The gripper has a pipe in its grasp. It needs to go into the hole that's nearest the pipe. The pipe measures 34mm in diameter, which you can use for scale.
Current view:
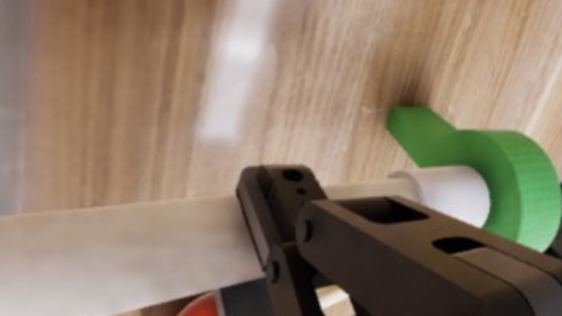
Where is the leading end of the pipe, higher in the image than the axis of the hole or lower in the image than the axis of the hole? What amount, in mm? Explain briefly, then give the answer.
Leading end at (463, 198), hole at (465, 199)
Gap along the axis ≈ 5.8 mm
Pushed straight in, it lands at (471, 197)
Its miss has a component of 0.8 px toward the top of the picture
Scale that way ≈ 1.96 px/mm
Offset = 0.8 / 1.96 = 0.4 mm
So: higher, 0.4 mm
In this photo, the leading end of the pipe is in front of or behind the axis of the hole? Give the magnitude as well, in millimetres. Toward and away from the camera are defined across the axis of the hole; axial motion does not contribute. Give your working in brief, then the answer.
Leading end at (463, 198), hole at (465, 199)
Gap along the axis ≈ 5.8 mm
Pushed straight in, it lands at (471, 197)
Its miss has a component of 6.0 px toward the viewer
Scale that way ≈ 1.32 px/mm
Offset = 6.0 / 1.32 = 4.5 mm
So: in front, 4.5 mm
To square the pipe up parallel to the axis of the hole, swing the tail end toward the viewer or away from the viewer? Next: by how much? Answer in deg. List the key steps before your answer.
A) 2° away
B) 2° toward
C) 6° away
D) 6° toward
Leading end at (463, 198)
50 mm back along its center line: (389, 211)
If it were straight, that would be at (382, 211)
The difference has a component of 6.4 px toward the viewer
At about 1.28 px/mm, that's 6.4 / 1.28 = 5.0 mm
Its tail end leans asin(5.0 / 50) = 6° that way, so its leading end points away from the viewer
So: C
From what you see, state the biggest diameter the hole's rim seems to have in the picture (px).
67 px
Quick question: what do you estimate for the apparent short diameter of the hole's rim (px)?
45 px
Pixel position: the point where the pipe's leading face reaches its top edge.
(458, 165)
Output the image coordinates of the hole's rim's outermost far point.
(444, 202)
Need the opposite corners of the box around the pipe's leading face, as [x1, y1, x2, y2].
[440, 165, 490, 232]
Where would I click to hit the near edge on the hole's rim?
(489, 195)
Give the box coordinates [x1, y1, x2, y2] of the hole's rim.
[444, 166, 490, 233]
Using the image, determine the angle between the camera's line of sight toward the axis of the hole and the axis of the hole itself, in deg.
46°
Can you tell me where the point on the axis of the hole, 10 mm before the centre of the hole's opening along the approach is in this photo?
(452, 201)
